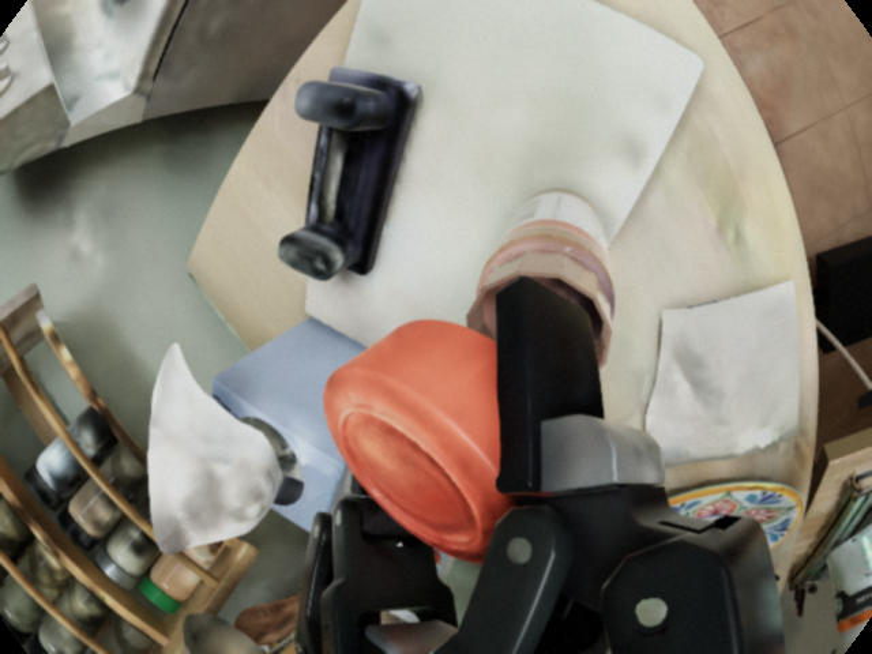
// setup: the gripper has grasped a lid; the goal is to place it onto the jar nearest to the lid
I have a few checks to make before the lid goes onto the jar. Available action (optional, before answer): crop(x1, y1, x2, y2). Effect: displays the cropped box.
crop(260, 220, 640, 600)
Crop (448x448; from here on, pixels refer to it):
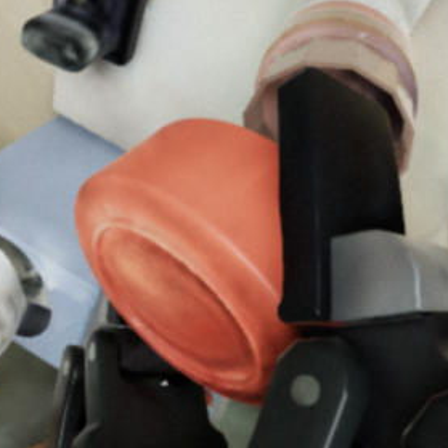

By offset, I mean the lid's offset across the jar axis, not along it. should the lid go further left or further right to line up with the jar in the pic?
further right

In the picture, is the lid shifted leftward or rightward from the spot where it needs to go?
It's shifted leftward.

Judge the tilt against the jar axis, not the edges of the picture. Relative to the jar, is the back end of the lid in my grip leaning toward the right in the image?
No

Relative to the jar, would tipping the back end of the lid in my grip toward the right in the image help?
Yes

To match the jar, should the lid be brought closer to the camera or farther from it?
Farther

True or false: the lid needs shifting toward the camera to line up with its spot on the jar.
False

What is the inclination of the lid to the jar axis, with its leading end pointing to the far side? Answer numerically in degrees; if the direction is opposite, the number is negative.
0
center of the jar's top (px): x=326, y=141
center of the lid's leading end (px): x=238, y=244
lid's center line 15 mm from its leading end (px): x=189, y=293
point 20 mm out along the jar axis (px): x=314, y=189
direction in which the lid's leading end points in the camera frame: [0.62, -0.42, 0.67]
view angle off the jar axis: 35 degrees

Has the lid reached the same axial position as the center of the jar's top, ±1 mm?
no
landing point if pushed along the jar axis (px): x=286, y=126
